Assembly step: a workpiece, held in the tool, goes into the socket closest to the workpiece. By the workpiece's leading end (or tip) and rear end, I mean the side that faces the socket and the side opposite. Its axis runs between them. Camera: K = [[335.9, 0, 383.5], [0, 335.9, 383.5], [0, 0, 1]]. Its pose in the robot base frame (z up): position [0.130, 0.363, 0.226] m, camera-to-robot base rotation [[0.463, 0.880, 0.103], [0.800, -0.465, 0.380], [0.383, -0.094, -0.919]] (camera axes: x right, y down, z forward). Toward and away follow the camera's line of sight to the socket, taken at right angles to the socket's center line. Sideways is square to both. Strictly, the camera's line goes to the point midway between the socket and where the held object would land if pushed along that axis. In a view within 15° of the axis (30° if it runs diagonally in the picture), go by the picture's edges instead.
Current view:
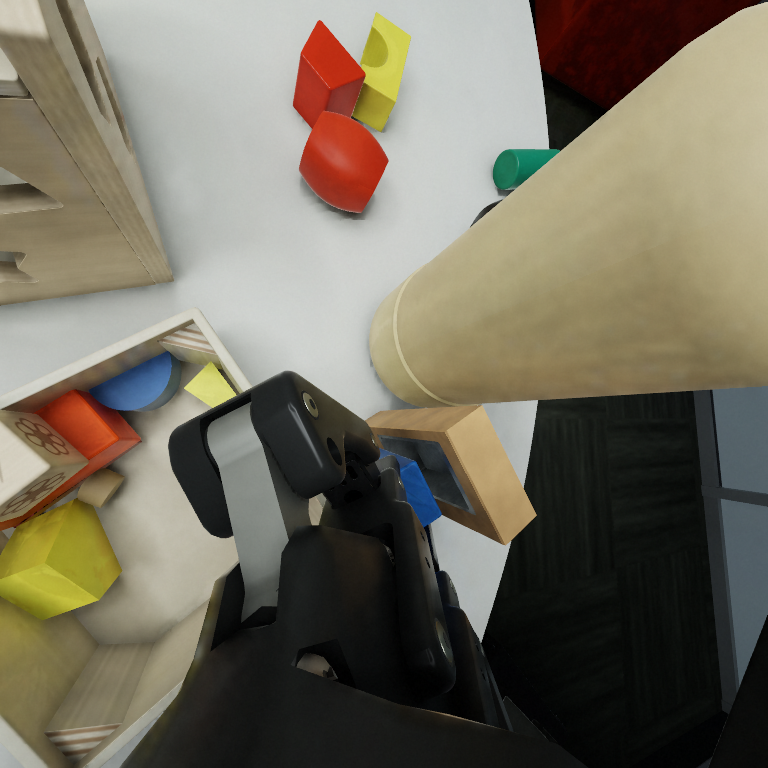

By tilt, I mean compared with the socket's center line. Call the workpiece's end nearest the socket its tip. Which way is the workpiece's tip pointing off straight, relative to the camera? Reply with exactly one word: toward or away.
toward
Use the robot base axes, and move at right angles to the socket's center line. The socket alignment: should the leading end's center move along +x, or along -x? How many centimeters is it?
-x, 0.36 cm
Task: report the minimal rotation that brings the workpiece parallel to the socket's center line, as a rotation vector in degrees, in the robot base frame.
[-6, 0, 2]
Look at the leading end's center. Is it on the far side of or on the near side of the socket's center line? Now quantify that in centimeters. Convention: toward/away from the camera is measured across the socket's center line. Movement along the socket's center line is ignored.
Far side, 0.96 cm
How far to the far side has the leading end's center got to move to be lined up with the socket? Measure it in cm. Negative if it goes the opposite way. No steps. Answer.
-0.96
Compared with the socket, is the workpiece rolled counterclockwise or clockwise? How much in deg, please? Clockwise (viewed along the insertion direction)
Counterclockwise, 2°
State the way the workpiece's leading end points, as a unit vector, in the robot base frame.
[0.04, 0.99, 0.10]
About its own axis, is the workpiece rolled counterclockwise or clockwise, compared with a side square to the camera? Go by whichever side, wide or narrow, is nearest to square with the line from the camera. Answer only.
Clockwise
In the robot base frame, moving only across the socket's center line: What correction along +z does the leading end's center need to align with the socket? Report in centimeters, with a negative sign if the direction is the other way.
+0.89
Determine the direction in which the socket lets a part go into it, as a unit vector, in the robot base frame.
[0.00, 1.00, 0.00]
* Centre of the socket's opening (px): (417, 467)
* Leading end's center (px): (406, 476)
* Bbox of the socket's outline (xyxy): [380, 437, 470, 510]
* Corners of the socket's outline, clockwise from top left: (380, 437), (436, 445), (470, 510), (405, 483)
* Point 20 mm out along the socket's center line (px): (387, 490)
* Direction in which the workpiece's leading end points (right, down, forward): [0.85, -0.44, 0.29]
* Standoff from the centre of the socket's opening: 0.45 cm
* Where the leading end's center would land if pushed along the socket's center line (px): (413, 471)
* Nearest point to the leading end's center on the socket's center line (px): (411, 472)
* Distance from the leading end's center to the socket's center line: 0.96 cm
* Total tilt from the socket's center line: 6°
